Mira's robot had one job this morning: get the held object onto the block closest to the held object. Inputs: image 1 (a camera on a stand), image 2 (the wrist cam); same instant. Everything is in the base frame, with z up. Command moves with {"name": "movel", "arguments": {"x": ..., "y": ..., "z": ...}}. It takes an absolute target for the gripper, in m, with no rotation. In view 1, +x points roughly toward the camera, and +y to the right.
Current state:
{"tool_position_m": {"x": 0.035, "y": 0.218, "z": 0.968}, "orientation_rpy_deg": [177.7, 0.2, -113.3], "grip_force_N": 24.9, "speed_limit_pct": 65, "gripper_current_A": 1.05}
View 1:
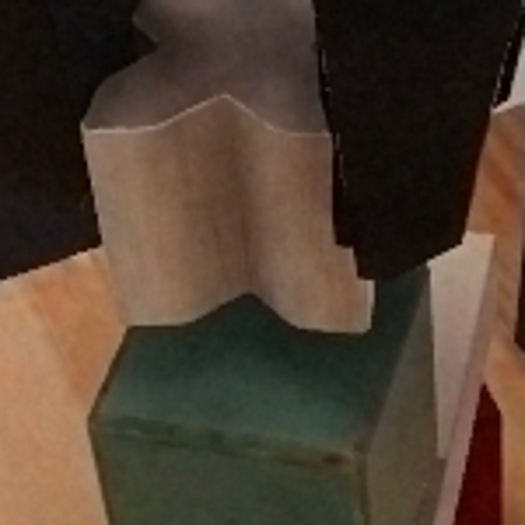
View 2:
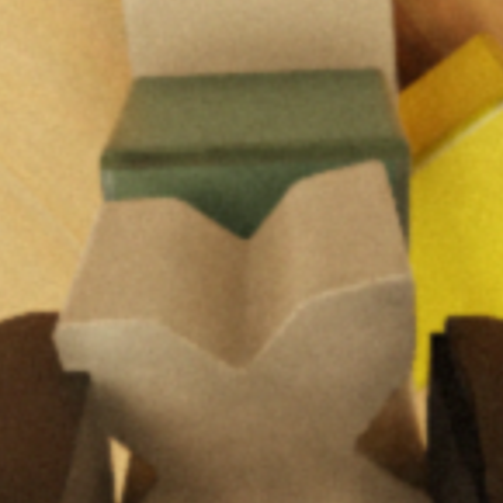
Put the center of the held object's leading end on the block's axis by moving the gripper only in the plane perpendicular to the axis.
{"name": "movel", "arguments": {"x": 0.038, "y": 0.217, "z": 0.968}}
